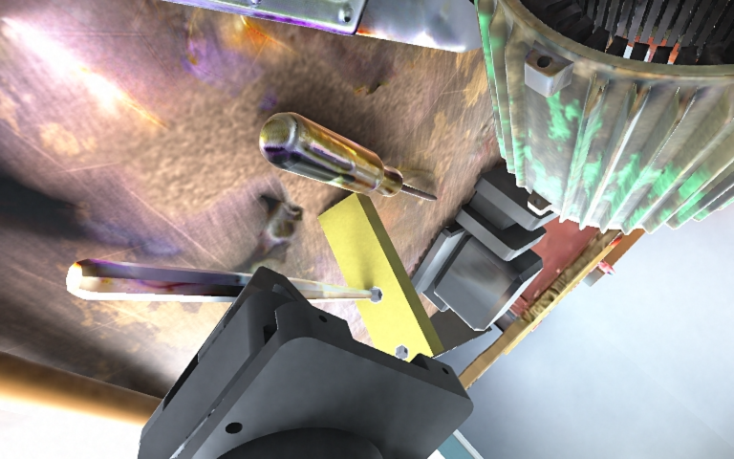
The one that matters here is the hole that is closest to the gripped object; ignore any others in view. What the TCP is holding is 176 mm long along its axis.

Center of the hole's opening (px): (375, 295)
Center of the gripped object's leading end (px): (368, 295)
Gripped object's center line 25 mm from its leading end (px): (346, 293)
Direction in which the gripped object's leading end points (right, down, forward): [0.53, 0.16, 0.84]
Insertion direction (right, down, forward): [0.43, 0.10, 0.90]
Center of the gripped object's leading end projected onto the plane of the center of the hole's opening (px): (368, 294)

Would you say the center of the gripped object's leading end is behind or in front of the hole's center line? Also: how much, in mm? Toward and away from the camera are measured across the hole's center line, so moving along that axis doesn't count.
Behind, 4.6 mm

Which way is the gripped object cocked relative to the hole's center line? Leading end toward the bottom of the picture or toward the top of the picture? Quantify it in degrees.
Down, 4 deg

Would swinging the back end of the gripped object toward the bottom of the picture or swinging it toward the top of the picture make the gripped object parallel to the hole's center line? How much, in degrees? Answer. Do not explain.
Down, 4 deg

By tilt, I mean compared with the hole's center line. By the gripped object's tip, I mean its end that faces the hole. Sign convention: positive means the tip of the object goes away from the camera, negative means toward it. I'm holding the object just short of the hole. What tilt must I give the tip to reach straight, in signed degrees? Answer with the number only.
6
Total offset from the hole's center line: 4.6 mm
